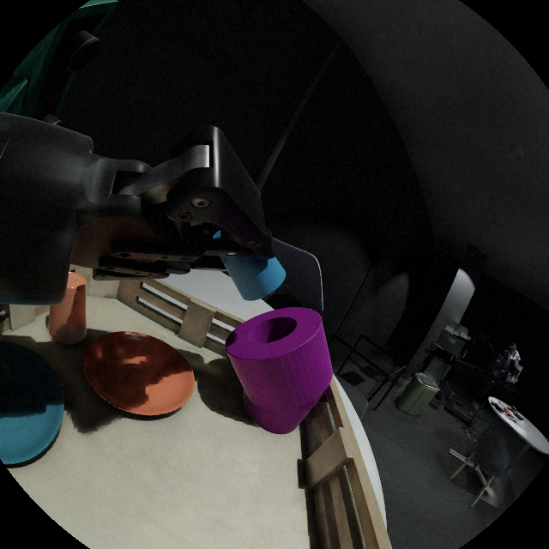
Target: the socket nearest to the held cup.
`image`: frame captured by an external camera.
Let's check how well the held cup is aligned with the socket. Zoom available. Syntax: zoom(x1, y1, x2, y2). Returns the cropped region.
zoom(180, 200, 340, 360)
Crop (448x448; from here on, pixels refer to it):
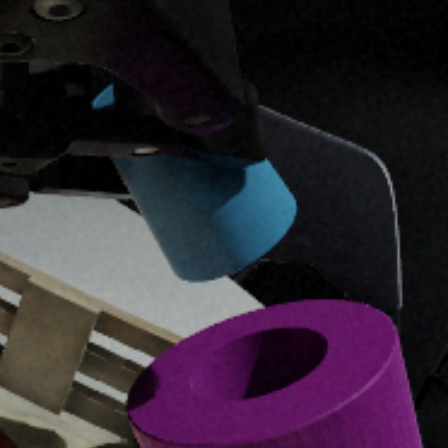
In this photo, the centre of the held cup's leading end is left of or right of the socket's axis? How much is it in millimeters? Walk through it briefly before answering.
Leading end at [233, 234], socket at [257, 361]
Gap along the axis ≈ 39.1 mm
Pushed straight in, it lands at [270, 351]
Its miss has a component of 15.0 px right
Scale that way ≈ 3.28 px/mm
Offset = 15.0 / 3.28 = 4.6 mm
So: right, 4.6 mm
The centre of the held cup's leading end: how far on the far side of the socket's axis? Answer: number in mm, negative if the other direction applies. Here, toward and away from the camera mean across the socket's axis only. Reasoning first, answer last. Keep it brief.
Leading end at [233, 234], socket at [257, 361]
Gap along the axis ≈ 39.1 mm
Pushed straight in, it lands at [270, 351]
Its miss has a component of 5.6 px away from the camera
Scale that way ≈ 1.4 px/mm
Offset = 5.6 / 1.4 = 4.0 mm
So: 4.0
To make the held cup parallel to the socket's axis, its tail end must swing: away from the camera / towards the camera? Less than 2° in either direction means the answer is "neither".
away
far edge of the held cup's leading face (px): [221, 208]
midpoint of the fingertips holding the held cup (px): [190, 143]
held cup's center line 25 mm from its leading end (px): [190, 165]
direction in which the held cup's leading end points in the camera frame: [0.45, 0.77, 0.44]
